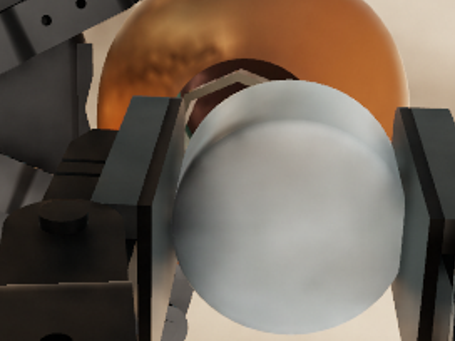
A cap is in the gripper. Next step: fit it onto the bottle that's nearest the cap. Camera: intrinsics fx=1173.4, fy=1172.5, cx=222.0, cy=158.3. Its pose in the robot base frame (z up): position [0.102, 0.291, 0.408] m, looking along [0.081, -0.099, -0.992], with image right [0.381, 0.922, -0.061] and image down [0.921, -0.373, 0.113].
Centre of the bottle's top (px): (238, 147)
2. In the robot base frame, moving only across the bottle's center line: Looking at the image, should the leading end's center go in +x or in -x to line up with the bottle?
-x
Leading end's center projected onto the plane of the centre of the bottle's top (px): (290, 155)
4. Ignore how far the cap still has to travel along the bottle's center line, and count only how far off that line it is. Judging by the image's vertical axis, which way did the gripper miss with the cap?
Down
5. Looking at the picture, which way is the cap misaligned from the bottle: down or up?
Down
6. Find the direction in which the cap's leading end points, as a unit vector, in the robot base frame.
[-0.25, 0.10, -0.96]
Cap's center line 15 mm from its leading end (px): (289, 227)
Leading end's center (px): (289, 180)
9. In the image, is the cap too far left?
No
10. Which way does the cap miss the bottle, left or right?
right
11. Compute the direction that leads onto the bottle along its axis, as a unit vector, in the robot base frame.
[0.00, 0.00, -1.00]
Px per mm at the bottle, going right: 6.1
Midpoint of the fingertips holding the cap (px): (286, 188)
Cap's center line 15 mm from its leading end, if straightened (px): (288, 195)
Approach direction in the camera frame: [0.06, -0.11, 0.99]
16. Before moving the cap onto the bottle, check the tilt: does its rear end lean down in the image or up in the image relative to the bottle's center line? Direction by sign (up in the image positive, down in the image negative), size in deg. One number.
-16
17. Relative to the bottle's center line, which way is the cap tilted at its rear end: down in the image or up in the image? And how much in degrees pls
Down, 16°
